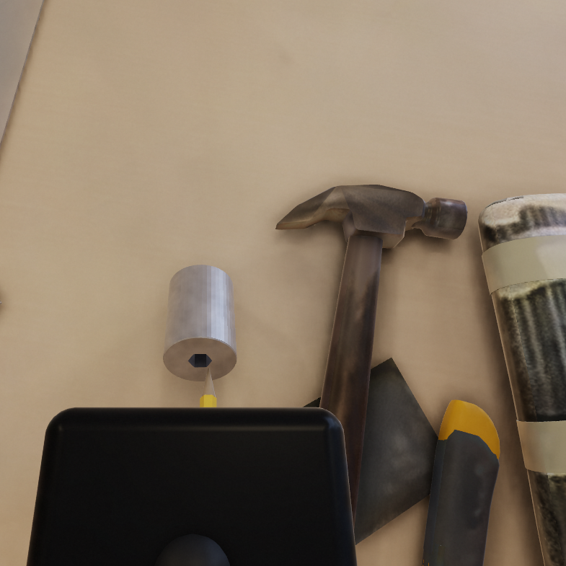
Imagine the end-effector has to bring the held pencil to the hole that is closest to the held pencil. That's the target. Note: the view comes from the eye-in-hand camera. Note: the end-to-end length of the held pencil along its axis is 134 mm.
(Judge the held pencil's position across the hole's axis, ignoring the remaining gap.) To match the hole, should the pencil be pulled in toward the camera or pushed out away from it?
Pushed out

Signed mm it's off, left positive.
-4.4 mm

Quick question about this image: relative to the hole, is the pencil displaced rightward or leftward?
It's displaced rightward.

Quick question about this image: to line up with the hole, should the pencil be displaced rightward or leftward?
It should be displaced leftward.

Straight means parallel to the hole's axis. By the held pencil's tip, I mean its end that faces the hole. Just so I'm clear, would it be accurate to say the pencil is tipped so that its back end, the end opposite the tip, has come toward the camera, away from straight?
No
